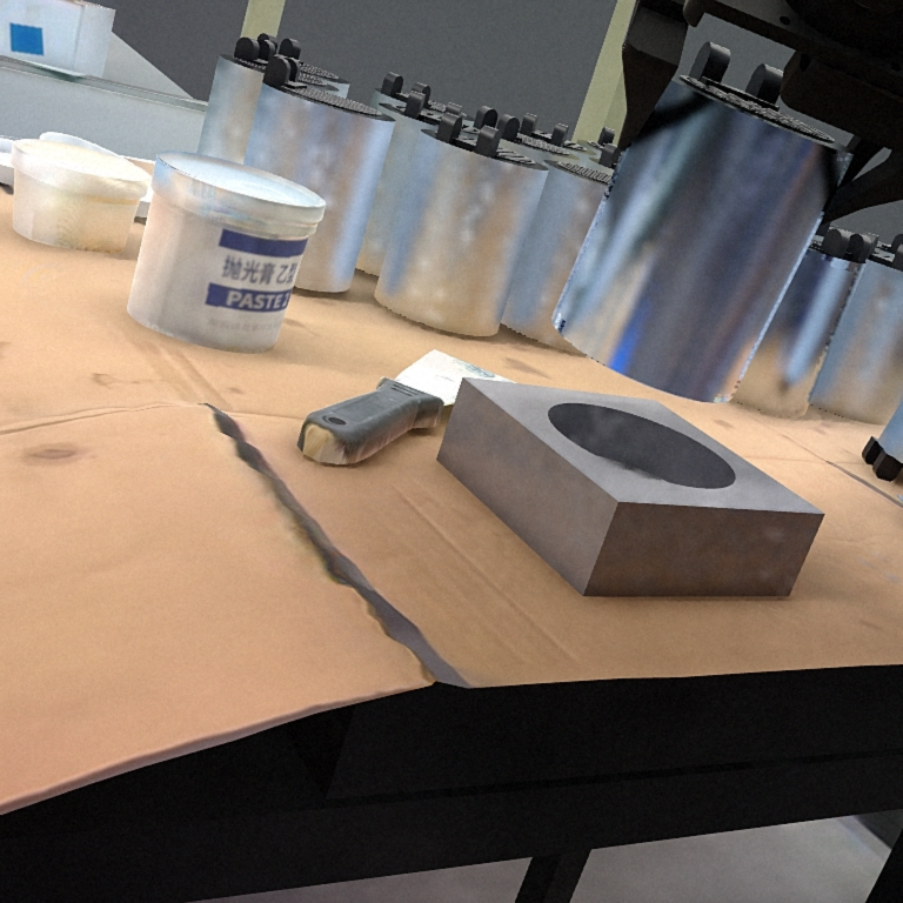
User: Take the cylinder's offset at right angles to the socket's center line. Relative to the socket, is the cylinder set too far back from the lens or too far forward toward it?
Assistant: Too far back from the lens, 5.4 mm.

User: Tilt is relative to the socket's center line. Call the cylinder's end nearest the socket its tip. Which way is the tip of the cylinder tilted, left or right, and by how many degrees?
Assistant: Left, 4 degrees

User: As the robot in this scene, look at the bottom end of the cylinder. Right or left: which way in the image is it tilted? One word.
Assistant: left

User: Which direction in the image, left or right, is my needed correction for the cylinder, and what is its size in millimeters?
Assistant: Right, 12.8 mm

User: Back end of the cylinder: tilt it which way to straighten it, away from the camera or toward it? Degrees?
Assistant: Away from the camera, 2°

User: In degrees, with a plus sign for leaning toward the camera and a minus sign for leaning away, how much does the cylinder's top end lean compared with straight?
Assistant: +2°

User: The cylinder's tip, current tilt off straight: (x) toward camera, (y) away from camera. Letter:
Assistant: y
